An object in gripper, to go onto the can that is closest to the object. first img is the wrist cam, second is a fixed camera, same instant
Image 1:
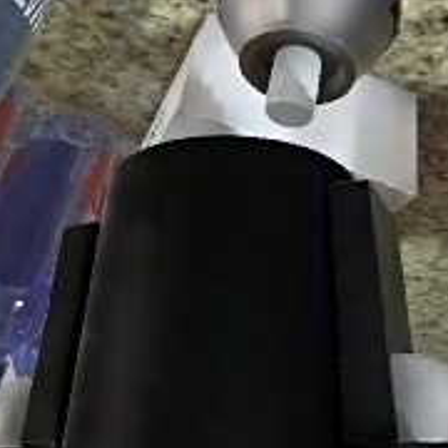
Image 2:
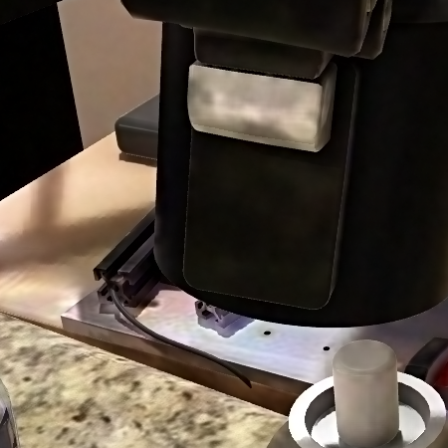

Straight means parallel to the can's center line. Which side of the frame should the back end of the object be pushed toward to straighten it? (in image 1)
Left

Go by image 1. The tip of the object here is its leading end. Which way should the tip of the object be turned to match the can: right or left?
Right

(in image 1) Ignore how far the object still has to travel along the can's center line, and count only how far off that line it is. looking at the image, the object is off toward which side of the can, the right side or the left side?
the left side

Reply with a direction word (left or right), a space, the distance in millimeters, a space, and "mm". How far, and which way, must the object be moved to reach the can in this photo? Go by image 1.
right 8.7 mm

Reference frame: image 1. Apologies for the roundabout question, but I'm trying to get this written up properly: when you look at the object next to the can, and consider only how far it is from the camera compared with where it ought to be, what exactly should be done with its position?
Move it farther from the camera

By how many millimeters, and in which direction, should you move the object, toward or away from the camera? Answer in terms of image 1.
3.8 mm away from the camera

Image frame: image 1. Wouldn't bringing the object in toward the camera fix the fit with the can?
No

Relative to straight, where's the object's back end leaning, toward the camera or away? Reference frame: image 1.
It's leaning away from the camera.

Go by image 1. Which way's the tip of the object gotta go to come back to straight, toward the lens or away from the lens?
Away

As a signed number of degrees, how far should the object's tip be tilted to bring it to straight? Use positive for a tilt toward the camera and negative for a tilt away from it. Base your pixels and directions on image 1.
-4°
